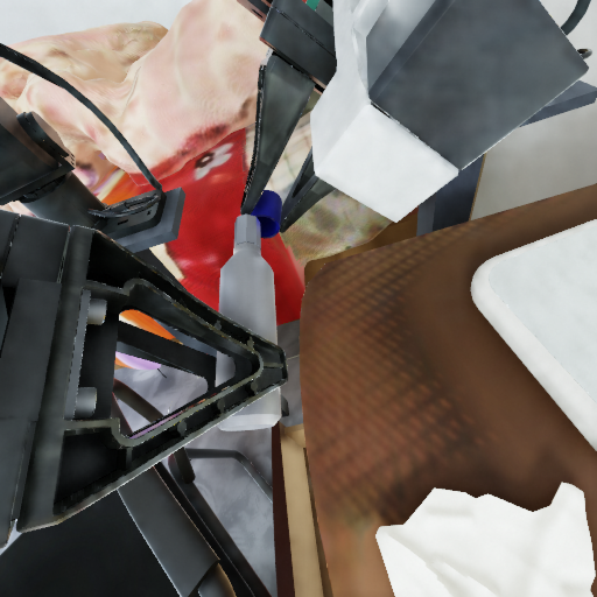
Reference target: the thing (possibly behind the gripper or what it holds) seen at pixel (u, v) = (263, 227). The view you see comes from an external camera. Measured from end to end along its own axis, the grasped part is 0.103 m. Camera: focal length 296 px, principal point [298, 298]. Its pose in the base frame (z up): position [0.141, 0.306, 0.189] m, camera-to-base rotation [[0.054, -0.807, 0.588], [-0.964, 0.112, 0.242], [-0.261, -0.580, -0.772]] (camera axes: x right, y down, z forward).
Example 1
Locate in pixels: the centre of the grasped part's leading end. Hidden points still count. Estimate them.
[247, 223]
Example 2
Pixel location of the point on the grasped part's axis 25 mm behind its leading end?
[247, 260]
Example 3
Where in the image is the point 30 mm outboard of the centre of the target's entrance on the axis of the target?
[257, 267]
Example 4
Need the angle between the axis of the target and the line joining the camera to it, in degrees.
43.4 deg
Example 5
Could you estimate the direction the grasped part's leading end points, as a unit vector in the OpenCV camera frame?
[-0.08, -0.88, 0.47]
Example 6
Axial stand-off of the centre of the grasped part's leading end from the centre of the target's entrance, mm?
4 mm
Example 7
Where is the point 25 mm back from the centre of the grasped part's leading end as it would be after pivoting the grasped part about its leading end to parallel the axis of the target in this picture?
[240, 257]
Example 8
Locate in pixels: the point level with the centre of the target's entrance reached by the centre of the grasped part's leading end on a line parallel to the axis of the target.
[248, 218]
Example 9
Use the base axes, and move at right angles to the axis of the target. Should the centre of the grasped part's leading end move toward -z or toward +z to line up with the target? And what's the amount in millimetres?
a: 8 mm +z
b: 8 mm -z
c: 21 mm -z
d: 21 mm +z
b
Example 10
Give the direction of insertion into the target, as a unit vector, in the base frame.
[1.00, 0.00, 0.04]
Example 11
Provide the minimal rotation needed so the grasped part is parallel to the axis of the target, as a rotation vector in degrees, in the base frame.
[0, 7, -6]
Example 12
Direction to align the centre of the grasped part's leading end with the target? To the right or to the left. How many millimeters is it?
right, 9 mm
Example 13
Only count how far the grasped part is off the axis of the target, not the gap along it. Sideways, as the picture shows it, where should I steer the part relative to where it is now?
Further right
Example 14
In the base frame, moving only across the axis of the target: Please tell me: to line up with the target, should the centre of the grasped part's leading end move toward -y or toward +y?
-y
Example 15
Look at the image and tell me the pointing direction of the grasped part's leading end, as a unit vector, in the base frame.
[0.98, 0.10, 0.17]
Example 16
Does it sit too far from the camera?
No.
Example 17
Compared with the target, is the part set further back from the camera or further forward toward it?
Further forward
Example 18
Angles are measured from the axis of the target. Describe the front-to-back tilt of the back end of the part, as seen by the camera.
Leaning away from the camera
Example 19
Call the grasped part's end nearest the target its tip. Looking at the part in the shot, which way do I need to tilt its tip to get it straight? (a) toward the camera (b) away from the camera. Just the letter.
b
